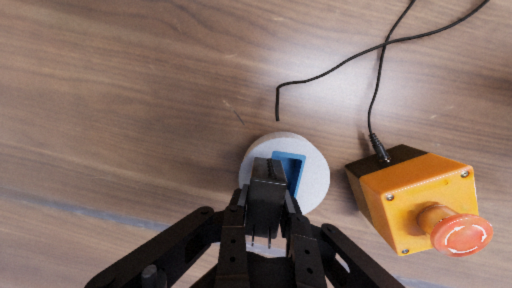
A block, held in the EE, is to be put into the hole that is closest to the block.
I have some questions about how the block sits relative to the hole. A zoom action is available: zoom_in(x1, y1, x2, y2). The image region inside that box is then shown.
zoom_in(190, 130, 310, 250)
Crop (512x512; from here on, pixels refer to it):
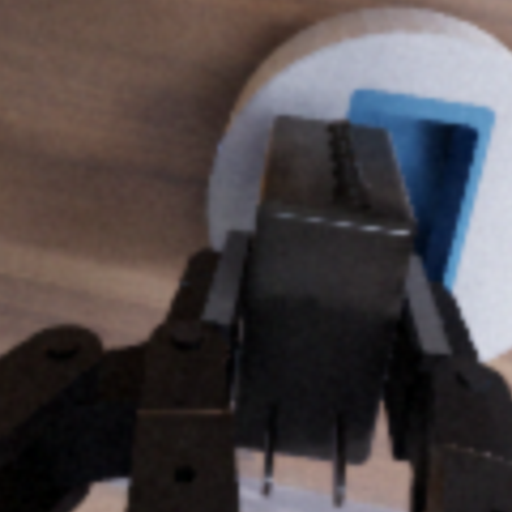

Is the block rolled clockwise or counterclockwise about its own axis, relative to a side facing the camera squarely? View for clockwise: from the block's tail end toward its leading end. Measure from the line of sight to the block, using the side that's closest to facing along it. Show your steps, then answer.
Across its leading end, its midline runs from [261, 212] to [372, 227]
Square to the camera, that would run from [260, 219] to [372, 220]
So it's rolled about 8° clockwise
Answer: clockwise

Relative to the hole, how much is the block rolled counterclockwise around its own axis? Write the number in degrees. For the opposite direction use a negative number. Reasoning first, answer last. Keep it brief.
Across its leading end, its midline runs from [261, 212] to [372, 227]
Matched to the hole, that would run from [261, 211] to [371, 228]
So it's rolled about 1° counterclockwise
Answer: +1

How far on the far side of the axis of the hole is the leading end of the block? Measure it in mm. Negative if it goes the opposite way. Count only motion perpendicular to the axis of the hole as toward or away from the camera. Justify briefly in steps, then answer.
Leading end at [316, 219], hole at [398, 220]
Gap along the axis ≈ 4.5 mm
Pushed straight in, it lands at [316, 211]
Its miss has a component of 16.5 px toward the camera
Scale that way ≈ 3.41 px/mm
Offset = 16.5 / 3.41 = 4.8 mm
Answer: -4.8
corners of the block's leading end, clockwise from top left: [273, 110], [390, 126], [355, 318], [249, 304]
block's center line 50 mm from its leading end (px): [316, 364]
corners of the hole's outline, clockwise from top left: [360, 109], [481, 127], [433, 322], [323, 305]
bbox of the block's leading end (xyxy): [249, 110, 390, 318]
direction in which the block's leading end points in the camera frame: [0.05, -0.29, 0.96]
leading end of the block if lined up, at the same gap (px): [400, 230]
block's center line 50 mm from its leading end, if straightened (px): [314, 361]
